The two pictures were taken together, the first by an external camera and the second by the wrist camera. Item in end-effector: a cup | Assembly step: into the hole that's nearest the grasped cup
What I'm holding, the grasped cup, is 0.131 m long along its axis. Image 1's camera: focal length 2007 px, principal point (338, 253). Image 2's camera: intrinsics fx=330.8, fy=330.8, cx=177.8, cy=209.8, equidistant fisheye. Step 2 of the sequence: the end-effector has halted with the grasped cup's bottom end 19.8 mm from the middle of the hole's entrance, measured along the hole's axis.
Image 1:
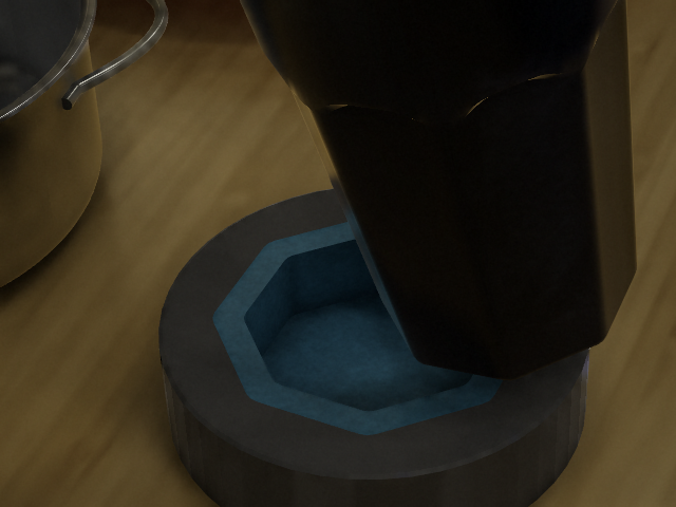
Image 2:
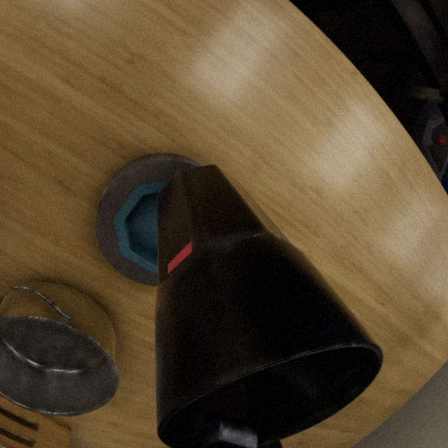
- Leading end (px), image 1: (509, 287)
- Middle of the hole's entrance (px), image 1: (373, 318)
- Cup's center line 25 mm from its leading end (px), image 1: (489, 201)
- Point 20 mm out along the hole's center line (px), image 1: (371, 249)
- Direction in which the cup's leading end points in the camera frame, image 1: [0.21, 0.70, 0.68]
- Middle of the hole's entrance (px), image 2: (165, 228)
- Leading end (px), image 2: (199, 203)
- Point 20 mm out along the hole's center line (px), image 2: (168, 242)
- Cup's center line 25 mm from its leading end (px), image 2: (208, 226)
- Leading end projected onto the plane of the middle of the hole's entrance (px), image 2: (194, 192)
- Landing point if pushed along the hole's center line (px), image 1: (507, 356)

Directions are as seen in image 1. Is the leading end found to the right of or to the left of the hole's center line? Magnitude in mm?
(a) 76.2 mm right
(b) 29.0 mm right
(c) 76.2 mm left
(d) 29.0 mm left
b

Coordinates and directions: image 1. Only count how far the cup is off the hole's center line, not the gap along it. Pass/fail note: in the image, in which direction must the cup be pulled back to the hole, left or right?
Left

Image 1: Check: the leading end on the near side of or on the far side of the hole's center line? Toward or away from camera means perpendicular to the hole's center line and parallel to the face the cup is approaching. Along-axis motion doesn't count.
Near side

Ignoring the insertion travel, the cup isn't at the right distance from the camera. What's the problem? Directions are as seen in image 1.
It's too close to the camera.

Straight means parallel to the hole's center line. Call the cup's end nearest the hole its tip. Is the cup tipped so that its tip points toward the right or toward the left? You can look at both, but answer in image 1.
Its tip points toward the right.

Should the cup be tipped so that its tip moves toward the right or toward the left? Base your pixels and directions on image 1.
Its tip should move toward the left.

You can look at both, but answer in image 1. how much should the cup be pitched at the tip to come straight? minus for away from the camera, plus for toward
+4°

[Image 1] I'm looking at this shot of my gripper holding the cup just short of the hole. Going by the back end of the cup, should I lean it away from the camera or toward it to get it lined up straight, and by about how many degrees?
Away from the camera, 4°

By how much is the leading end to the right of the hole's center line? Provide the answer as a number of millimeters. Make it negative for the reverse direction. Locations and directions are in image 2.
26.0

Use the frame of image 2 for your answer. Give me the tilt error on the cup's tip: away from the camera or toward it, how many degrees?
Toward the camera, 11°

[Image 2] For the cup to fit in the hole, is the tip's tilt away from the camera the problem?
No
